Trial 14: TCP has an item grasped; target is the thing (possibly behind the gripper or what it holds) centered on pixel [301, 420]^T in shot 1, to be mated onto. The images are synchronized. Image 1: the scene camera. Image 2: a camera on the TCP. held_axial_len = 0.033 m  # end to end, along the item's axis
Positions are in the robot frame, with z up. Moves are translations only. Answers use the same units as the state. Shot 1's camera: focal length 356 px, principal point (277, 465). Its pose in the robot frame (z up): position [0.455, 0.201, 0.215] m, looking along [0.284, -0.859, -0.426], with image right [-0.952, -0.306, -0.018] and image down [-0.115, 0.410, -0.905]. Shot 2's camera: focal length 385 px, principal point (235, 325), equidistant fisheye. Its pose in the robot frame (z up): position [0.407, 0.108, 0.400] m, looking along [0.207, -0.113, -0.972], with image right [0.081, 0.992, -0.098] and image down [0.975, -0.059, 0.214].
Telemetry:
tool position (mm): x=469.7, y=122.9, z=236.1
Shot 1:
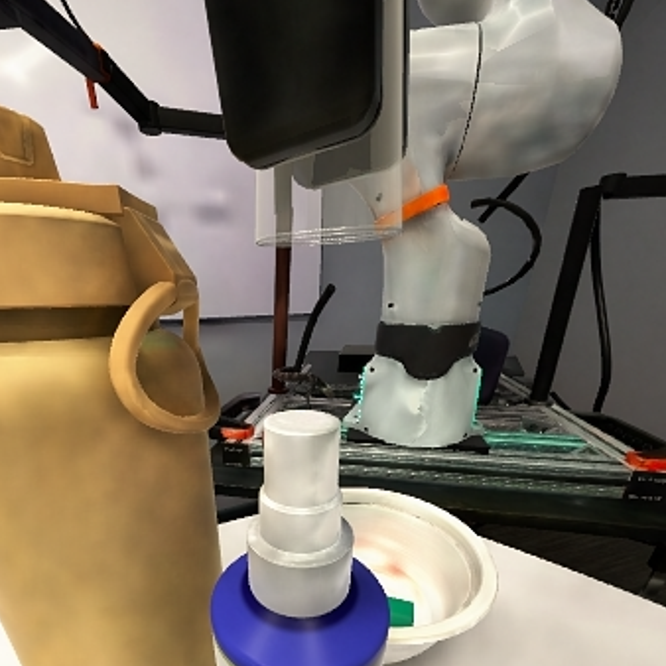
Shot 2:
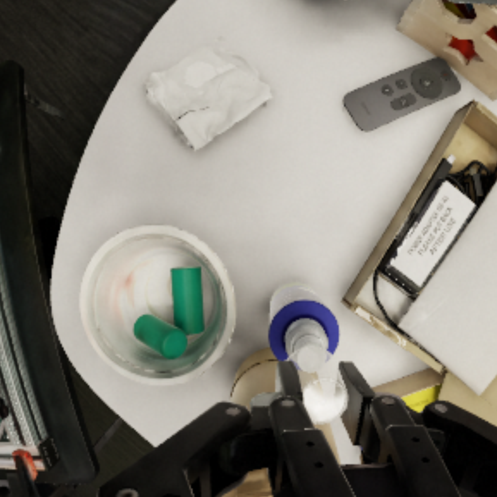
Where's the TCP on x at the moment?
469.7 mm
